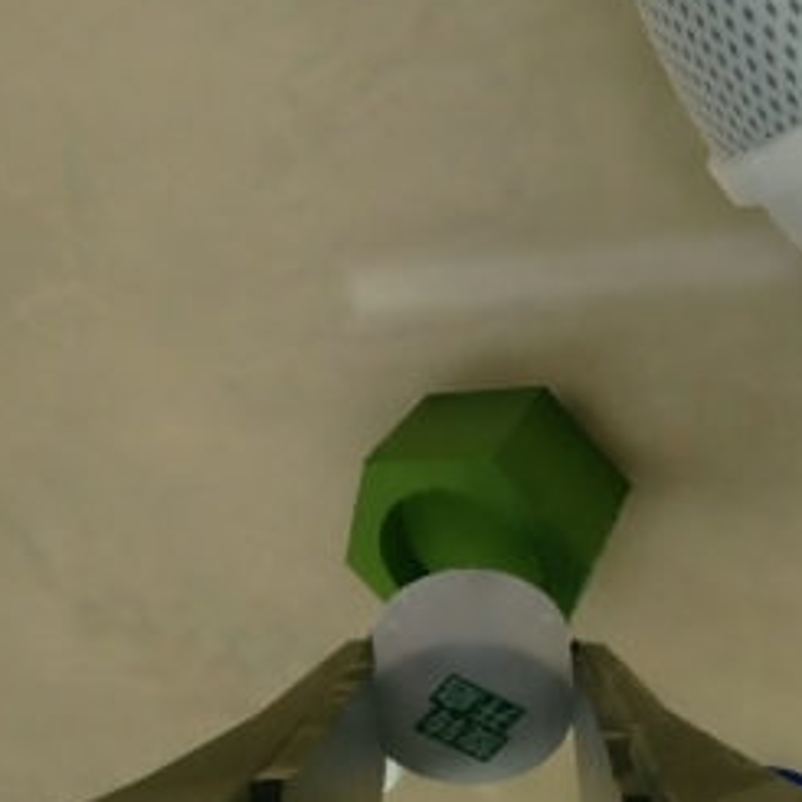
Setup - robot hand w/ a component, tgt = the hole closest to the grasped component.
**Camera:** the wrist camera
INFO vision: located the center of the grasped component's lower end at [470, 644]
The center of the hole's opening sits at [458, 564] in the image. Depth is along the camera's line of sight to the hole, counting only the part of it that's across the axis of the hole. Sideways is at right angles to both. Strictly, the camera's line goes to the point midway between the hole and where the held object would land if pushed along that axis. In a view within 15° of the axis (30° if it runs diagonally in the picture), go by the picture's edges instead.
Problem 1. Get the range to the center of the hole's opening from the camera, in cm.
16.9 cm
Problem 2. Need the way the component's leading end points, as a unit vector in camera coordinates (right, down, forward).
[-0.02, -0.55, 0.84]
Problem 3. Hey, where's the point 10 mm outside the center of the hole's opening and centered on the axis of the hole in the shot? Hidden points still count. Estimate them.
[435, 599]
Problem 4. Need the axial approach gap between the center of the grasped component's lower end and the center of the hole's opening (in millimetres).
21.1 mm
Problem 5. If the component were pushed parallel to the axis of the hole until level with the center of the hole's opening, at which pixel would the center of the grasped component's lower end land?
[519, 563]
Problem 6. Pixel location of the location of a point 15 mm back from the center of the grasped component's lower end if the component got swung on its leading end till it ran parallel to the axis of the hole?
[428, 713]
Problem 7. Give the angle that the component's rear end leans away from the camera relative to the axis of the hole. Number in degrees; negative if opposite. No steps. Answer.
-11
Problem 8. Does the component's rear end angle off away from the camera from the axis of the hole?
No
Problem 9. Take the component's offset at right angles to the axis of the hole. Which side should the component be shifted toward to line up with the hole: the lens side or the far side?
the far side
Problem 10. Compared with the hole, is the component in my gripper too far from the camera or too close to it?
It's too close to the camera.
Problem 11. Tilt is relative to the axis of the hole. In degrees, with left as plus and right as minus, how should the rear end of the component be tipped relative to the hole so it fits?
+20°
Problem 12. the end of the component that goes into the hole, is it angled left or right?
left
